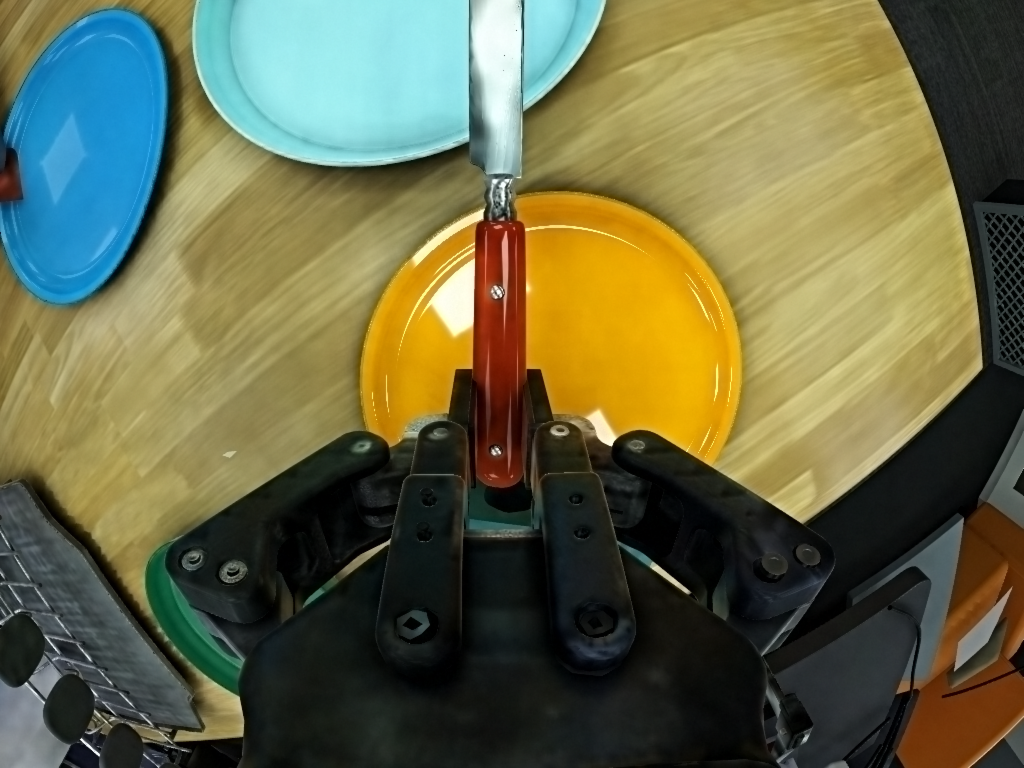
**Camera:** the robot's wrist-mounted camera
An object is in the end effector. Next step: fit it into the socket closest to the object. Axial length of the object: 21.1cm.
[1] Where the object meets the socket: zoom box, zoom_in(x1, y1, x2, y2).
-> zoom_in(400, 310, 610, 520)
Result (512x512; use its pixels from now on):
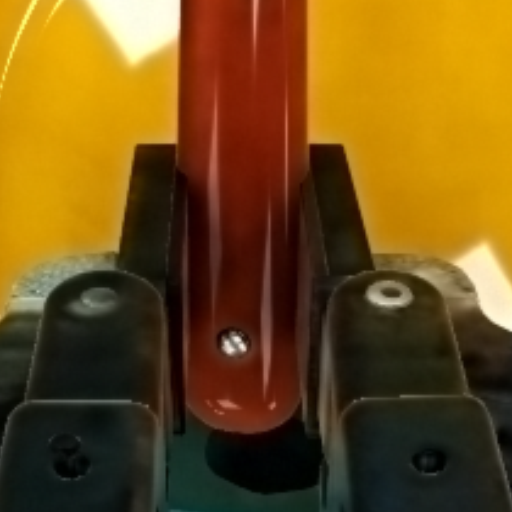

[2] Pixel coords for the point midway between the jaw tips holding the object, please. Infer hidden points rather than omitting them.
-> [241, 206]

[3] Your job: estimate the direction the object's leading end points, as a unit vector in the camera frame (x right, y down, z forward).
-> [-0.01, 0.94, 0.35]

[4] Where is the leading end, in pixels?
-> [242, 425]

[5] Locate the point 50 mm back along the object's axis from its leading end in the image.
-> [241, 82]

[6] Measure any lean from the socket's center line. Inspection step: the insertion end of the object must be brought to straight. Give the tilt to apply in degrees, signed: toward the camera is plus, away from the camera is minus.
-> -16°

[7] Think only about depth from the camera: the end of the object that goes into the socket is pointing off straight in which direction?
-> Toward the camera

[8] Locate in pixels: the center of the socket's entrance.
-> [269, 452]

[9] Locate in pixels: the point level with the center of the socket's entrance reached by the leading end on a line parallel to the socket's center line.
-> [242, 452]

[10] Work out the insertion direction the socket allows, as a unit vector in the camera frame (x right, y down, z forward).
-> [-0.01, 0.81, 0.59]

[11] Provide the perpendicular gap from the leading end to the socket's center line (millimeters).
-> 3.9 mm
